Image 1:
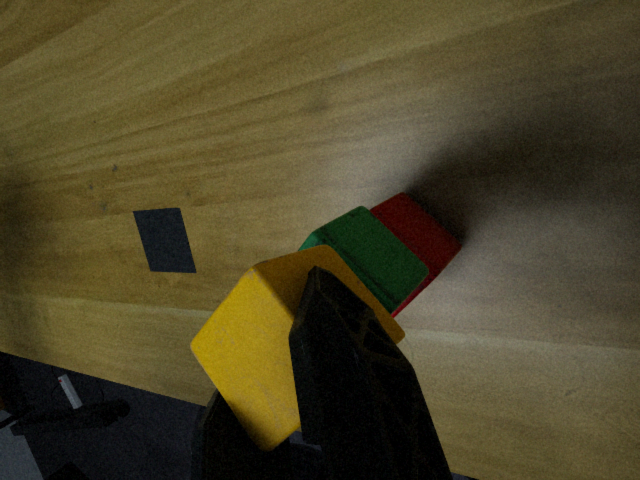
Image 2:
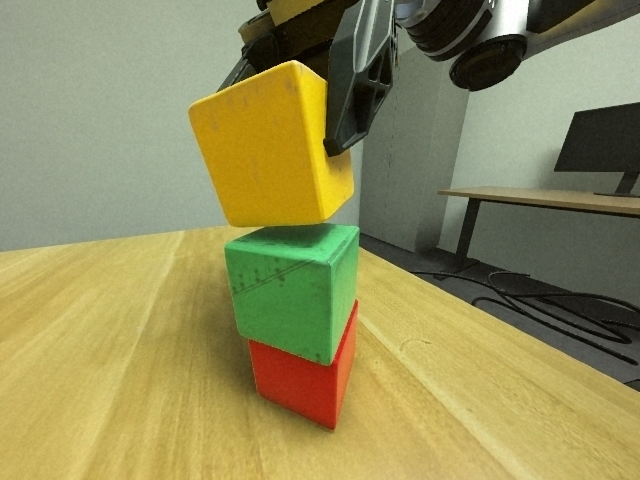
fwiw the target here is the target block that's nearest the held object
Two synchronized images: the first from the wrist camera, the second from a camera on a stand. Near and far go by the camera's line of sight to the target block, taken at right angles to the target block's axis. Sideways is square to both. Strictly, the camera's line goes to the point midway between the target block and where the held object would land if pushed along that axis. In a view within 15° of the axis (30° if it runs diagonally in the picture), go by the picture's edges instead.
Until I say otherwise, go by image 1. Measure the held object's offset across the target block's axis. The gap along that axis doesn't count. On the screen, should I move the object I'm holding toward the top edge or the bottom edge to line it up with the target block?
top
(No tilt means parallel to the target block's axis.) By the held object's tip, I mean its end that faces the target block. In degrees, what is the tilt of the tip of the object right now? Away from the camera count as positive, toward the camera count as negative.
+7°
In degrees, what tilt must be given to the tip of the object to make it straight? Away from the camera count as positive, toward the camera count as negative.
-7°
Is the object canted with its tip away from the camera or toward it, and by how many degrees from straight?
Tip away from the camera, 7°
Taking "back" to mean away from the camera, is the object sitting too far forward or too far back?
too far forward
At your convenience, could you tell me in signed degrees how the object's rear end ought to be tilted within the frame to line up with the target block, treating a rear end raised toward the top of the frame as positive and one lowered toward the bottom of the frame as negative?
-7°
